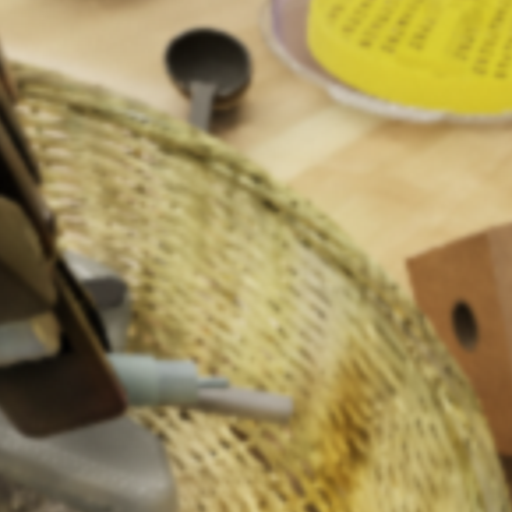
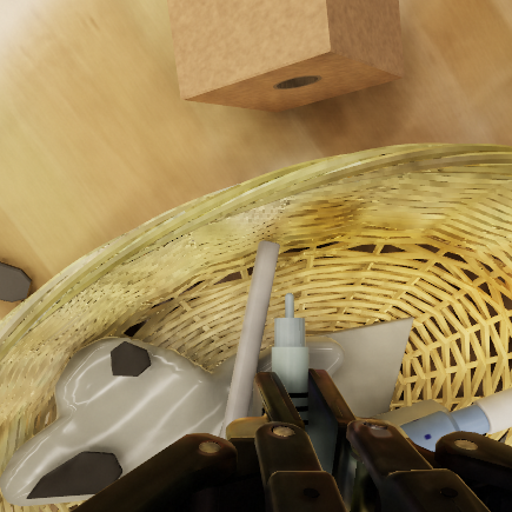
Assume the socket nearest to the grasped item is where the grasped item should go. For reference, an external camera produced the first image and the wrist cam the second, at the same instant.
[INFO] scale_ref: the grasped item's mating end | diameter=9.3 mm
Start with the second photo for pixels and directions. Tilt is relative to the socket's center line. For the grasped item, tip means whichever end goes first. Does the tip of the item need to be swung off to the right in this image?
No.
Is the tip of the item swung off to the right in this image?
Yes.
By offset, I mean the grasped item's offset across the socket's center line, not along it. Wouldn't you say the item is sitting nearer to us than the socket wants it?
No
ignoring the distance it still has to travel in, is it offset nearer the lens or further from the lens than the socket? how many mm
further from the lens, 3.6 mm
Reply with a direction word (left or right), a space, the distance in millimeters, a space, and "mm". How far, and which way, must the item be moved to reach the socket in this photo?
right 9.0 mm
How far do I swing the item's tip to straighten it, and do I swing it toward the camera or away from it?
14.8°, toward the camera
